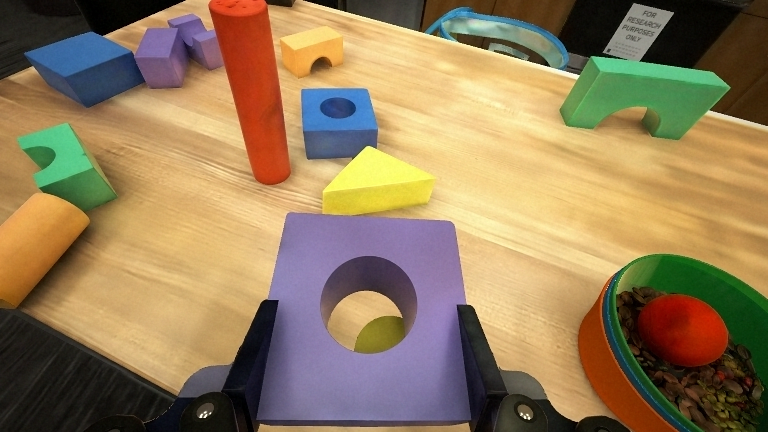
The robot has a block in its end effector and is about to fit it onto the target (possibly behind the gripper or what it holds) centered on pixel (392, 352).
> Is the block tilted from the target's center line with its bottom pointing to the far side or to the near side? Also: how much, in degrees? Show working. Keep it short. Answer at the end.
If it were straight, the block would be seen about 19° from end-on
It's seen about 15° from end-on
Its back end leans 19 - 15 = 4° to the near side, so its bottom points to the far side
So: 4° to the far side

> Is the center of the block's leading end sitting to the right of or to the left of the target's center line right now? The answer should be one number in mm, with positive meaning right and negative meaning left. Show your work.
Bottom at (366, 329), target at (392, 352)
Gap along the axis ≈ 16.4 mm
Pushed straight on, it lands at (364, 340)
Its miss has a component of 29.8 px left
Scale that way ≈ 1.98 px/mm
Offset = 29.8 / 1.98 = 15.1 mm
So: -15.1

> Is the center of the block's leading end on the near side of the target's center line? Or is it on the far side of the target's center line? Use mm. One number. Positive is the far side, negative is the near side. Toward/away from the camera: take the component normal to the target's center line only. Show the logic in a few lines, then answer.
Bottom at (366, 329), target at (392, 352)
Gap along the axis ≈ 16.4 mm
Pushed straight on, it lands at (364, 340)
Its miss has a component of 4.6 px to the far side
Scale that way ≈ 2.03 px/mm
Offset = 4.6 / 2.03 = 2.3 mm
So: +2.3

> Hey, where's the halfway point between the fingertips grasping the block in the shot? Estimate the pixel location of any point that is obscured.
(368, 308)

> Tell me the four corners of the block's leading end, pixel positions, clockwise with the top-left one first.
(297, 252), (437, 258), (454, 427), (267, 426)

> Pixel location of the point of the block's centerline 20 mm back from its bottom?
(367, 315)

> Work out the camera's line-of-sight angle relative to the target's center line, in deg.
17

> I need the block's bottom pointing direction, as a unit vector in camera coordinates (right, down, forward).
[-0.08, 0.56, 0.82]

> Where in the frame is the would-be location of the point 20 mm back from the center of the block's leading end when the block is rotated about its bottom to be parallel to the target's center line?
(368, 313)
